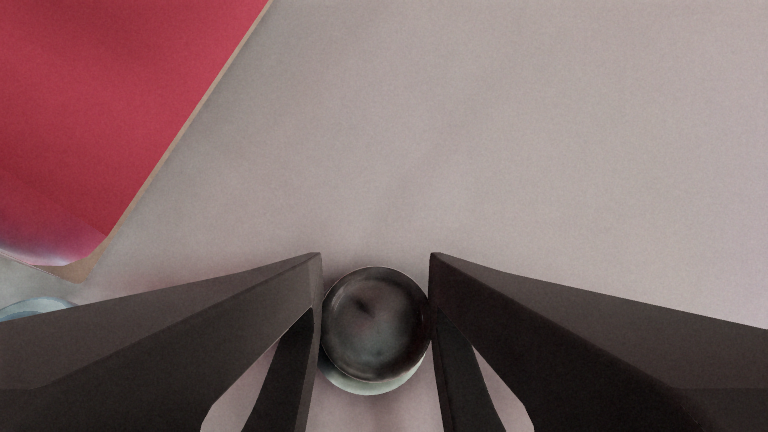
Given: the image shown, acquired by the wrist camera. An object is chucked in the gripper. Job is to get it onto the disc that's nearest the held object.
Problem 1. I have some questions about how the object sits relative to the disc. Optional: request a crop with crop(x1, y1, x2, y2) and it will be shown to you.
crop(260, 190, 480, 410)
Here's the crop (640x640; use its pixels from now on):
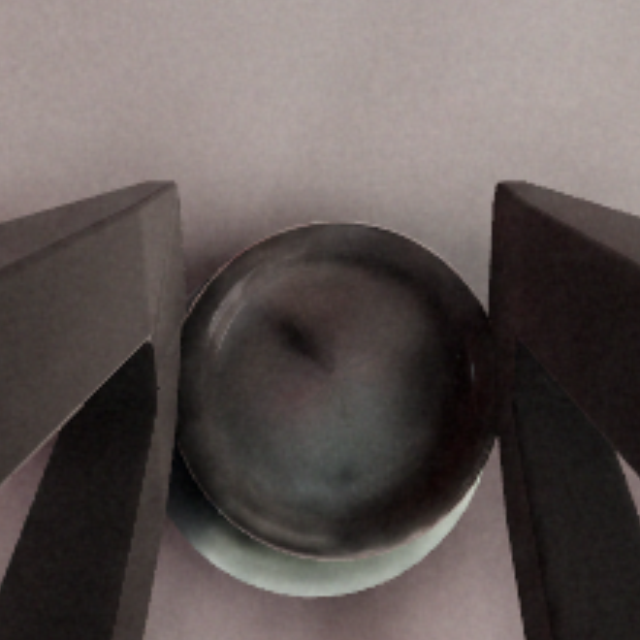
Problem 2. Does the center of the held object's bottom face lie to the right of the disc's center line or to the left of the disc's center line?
Right
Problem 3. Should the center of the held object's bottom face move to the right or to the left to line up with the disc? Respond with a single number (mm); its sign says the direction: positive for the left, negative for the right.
2
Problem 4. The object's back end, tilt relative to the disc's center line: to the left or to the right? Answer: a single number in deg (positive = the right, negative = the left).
-1
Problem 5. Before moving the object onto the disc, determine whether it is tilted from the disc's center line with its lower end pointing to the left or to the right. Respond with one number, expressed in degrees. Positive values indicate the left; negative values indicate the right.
-1
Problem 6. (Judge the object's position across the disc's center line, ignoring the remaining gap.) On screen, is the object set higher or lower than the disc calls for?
higher
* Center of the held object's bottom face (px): (337, 385)
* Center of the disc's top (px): (316, 402)
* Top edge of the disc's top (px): (318, 234)
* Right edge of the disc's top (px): (491, 403)
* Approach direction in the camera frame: [-0.01, 0.43, 0.90]
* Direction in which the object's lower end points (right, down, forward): [0.00, 0.47, 0.88]
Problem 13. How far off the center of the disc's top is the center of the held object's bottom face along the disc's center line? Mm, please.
Unclear when looking along the axis: probably 0 to 7 mm. A look from the side would help.
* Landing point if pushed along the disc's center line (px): (337, 393)
